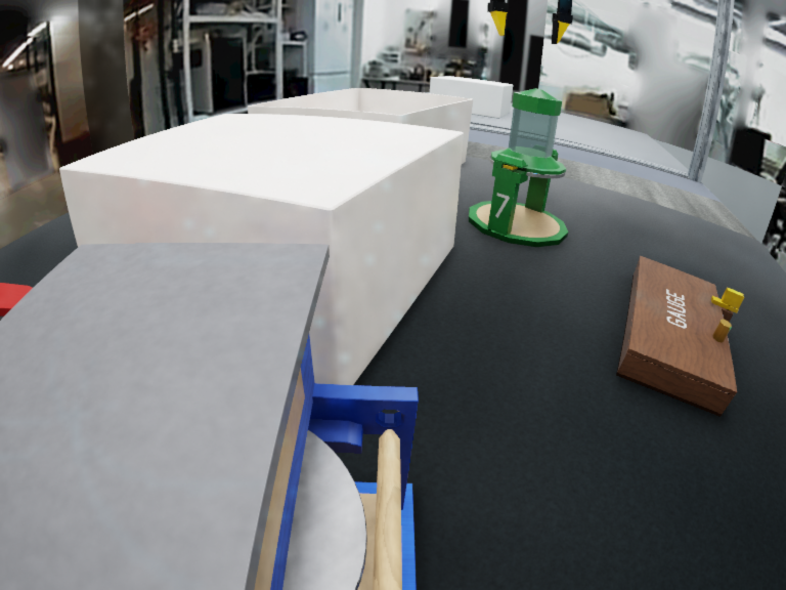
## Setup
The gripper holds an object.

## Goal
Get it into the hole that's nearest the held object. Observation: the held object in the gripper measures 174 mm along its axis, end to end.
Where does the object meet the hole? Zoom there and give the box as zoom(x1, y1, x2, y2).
zoom(320, 380, 440, 500)
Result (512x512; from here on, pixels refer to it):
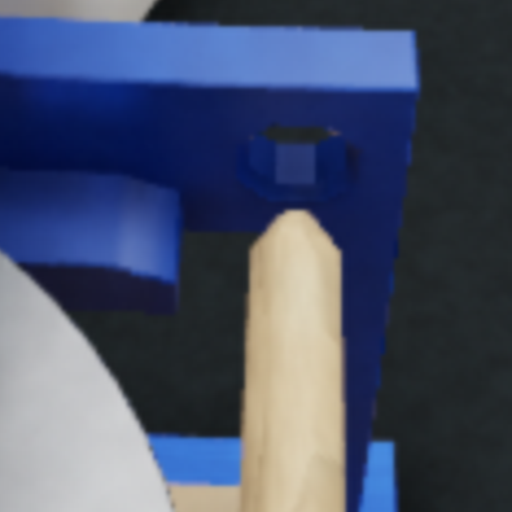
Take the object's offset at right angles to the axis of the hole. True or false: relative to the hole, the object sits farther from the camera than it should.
False
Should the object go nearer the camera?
No
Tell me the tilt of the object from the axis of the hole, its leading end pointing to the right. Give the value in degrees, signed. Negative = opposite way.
0
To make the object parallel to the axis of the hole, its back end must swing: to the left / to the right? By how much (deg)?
0°
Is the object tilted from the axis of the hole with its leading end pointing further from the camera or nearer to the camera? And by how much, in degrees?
Further, 12°
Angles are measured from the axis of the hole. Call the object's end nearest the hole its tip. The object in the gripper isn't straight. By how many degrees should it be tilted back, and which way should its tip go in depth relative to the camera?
12°, tip toward the camera
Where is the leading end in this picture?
(295, 222)
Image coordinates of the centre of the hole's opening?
(297, 164)
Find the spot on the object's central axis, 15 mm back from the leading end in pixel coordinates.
(293, 333)
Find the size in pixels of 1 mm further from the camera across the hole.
6.4
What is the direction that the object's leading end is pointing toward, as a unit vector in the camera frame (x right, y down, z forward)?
[0.00, -0.37, 0.93]
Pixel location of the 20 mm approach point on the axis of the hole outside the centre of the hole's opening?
(297, 335)
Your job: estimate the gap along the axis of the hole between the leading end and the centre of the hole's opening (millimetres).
8 mm
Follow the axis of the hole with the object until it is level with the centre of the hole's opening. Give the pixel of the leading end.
(296, 153)
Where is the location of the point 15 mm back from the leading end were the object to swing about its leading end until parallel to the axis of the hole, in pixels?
(295, 356)
